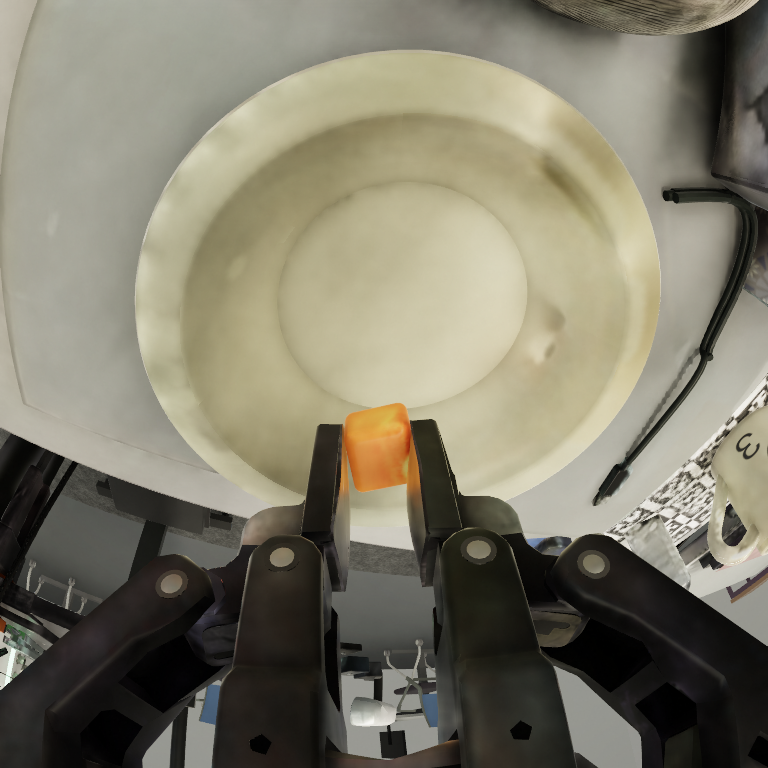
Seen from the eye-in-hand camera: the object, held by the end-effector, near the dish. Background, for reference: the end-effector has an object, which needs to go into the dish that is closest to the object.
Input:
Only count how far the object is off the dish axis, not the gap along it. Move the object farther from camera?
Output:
No
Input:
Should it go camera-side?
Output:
Yes.
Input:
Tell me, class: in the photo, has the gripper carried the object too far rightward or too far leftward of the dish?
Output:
It has carried it too far leftward.
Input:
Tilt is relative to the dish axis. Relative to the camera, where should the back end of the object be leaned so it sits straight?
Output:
Away from the camera
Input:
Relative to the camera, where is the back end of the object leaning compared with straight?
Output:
Toward the camera
